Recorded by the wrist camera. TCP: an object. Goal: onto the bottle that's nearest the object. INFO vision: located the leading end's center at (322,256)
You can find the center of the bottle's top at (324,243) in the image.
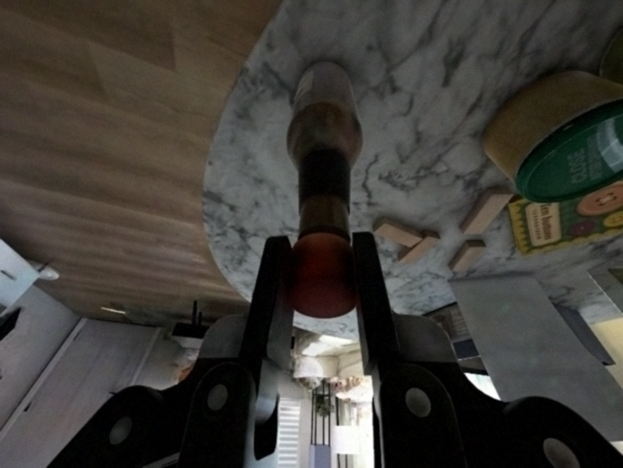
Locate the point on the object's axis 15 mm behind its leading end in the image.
(320,288)

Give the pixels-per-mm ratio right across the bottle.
2.5

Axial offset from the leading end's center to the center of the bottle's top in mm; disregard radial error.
4.3 mm

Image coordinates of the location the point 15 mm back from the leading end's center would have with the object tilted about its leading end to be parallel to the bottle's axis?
(321,292)

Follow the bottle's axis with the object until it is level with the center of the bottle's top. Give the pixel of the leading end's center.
(322,247)

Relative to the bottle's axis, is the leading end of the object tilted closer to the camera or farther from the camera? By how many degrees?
farther, 9.0°

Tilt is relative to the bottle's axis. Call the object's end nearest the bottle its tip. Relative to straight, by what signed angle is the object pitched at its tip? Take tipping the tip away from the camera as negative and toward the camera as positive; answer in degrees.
-9.0°

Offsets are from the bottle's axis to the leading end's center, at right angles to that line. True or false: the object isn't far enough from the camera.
False

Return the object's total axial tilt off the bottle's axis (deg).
9.1°
